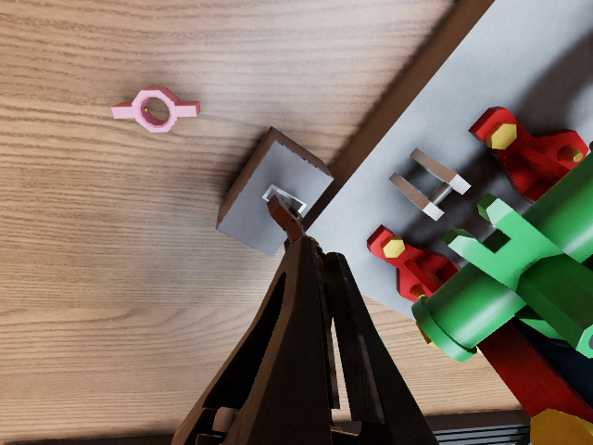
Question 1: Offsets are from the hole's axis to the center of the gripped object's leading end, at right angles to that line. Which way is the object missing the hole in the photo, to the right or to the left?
It's missing it to the left.
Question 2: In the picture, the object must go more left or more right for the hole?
More right
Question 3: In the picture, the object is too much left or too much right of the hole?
Too much left
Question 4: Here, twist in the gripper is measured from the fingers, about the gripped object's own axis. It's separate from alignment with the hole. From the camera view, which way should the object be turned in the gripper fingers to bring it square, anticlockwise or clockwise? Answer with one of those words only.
anticlockwise
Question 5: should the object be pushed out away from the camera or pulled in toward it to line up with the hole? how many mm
pulled in toward the camera, 2.2 mm
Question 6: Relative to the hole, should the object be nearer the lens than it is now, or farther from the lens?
Nearer
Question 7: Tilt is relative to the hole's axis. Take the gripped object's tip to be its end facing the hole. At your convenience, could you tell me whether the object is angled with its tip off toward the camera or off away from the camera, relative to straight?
Away
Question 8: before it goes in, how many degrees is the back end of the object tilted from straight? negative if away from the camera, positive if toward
+6°
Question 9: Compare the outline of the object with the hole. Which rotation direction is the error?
Clockwise
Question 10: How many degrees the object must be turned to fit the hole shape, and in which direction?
8° counterclockwise
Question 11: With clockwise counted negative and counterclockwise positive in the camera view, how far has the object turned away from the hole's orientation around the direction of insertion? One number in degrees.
-8°
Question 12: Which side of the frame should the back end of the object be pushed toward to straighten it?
Left
